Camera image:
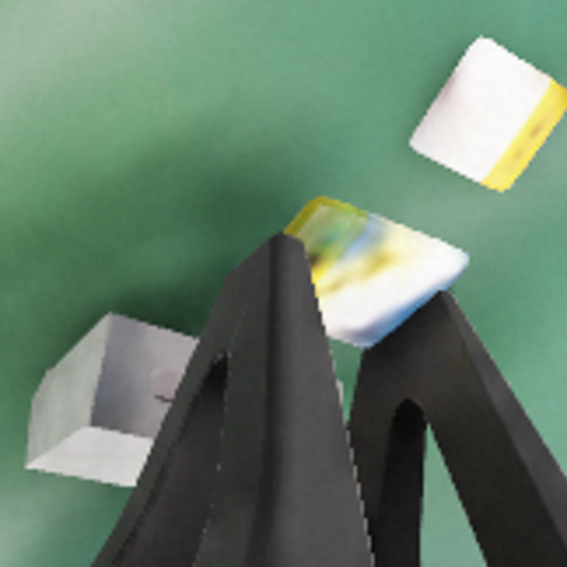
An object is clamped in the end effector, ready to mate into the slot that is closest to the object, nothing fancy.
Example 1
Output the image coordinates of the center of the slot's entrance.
[224, 400]
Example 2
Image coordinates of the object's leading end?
[303, 324]
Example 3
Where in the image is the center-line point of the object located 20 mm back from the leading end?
[390, 238]
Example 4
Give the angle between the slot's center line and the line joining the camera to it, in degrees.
32 degrees
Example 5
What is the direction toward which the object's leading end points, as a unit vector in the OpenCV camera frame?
[-0.50, 0.62, 0.61]
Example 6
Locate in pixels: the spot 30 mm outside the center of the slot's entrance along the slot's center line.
[339, 340]
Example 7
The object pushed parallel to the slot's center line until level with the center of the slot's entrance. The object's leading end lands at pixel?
[232, 366]
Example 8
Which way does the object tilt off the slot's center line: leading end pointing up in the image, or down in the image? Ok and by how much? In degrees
down, 11 degrees
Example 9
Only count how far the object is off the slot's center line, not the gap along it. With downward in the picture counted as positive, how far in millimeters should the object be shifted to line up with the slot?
+4.1 mm
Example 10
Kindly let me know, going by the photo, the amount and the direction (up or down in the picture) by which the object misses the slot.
Up, 4.1 mm
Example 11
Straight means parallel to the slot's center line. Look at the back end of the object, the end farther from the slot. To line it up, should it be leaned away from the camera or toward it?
Toward it
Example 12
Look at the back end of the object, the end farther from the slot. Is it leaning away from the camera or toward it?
Away
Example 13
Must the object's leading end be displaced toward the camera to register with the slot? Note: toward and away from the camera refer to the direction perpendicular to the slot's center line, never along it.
yes
